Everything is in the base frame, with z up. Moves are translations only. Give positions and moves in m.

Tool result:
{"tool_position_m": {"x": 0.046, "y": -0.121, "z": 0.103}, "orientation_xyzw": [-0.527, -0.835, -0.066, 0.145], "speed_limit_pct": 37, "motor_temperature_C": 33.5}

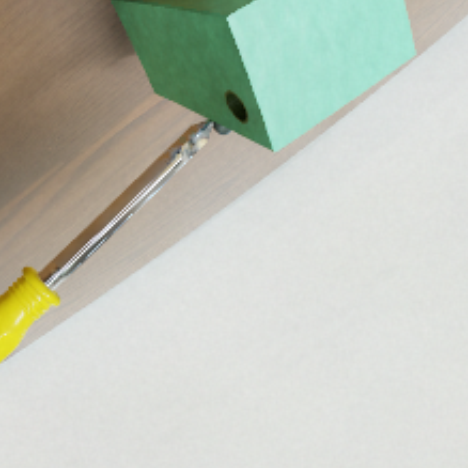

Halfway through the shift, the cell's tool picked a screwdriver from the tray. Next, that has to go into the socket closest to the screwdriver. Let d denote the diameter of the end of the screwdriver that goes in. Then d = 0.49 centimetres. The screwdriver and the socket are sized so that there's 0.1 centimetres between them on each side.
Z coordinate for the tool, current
0.103
